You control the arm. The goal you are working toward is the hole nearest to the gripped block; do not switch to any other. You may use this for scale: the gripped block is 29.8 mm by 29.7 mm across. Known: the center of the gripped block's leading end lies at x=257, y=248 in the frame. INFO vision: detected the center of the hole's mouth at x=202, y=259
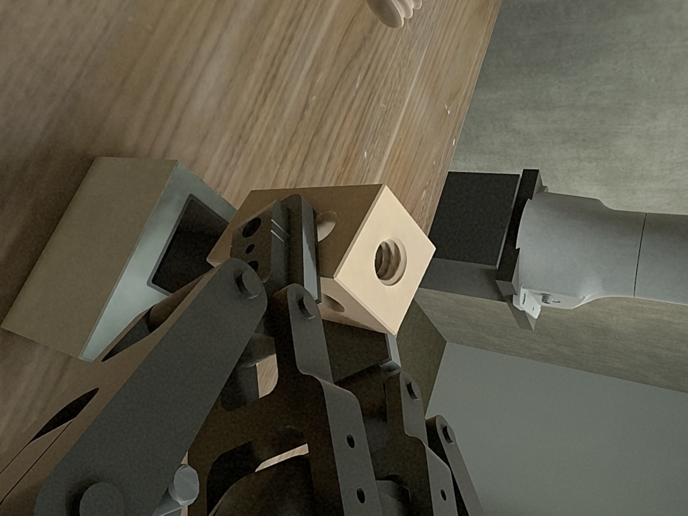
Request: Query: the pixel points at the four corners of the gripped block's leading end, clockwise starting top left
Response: x=250, y=188, x=303, y=239, x=264, y=306, x=204, y=259

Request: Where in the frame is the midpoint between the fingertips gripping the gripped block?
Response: x=317, y=265

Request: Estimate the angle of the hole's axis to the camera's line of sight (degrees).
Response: 43

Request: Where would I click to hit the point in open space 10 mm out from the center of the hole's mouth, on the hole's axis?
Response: x=223, y=263

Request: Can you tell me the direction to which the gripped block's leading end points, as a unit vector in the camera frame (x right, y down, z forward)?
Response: [-0.70, -0.07, 0.71]

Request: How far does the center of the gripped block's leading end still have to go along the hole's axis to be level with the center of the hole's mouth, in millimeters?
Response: 13 mm

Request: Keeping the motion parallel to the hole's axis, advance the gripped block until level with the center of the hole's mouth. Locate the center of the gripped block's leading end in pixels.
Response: x=232, y=244

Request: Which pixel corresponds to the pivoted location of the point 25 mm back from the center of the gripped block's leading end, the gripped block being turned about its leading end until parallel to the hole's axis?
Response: x=315, y=257

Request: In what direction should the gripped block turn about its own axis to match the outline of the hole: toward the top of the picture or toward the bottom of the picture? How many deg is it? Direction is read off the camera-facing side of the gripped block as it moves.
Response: 8 deg down

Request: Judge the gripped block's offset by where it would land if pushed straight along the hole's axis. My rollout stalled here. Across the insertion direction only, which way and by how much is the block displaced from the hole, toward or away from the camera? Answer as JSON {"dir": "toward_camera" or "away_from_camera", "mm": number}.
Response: {"dir": "away_from_camera", "mm": 13}

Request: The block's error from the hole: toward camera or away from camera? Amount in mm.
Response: Away from camera, 13 mm.

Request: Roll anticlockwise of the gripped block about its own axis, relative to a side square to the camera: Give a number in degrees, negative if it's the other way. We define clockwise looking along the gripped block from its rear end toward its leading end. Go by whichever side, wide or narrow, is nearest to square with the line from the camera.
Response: -31

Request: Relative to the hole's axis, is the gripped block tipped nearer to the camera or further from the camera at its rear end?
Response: Nearer

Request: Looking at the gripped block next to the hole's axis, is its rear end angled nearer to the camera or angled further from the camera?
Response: Nearer

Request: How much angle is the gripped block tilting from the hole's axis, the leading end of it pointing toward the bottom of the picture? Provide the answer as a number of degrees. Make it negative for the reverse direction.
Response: 2

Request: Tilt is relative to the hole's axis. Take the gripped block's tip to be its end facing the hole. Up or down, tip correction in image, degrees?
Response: Up 2°

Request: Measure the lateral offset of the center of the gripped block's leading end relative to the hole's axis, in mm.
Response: 15
